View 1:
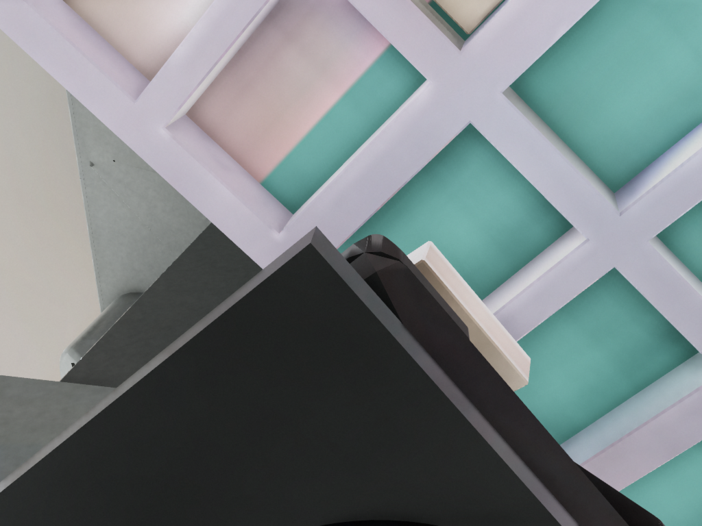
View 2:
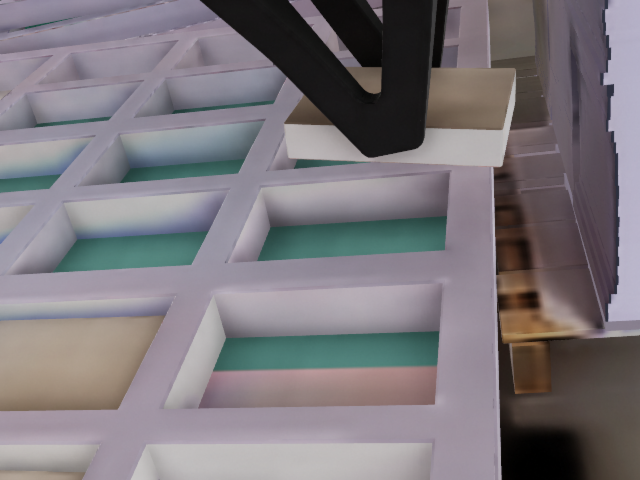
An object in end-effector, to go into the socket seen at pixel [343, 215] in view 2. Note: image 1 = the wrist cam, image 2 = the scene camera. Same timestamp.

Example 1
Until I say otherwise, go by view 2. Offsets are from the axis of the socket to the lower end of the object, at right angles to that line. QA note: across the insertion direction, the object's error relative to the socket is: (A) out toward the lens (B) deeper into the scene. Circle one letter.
B
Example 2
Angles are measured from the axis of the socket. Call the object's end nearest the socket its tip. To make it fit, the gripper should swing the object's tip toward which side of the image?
Right
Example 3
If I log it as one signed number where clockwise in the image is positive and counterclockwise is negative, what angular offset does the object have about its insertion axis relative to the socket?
6°
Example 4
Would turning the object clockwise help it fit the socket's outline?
No.
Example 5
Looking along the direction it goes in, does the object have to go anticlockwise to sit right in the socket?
Yes
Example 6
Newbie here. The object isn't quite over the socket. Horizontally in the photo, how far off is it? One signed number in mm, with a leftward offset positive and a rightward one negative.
-19.5 mm
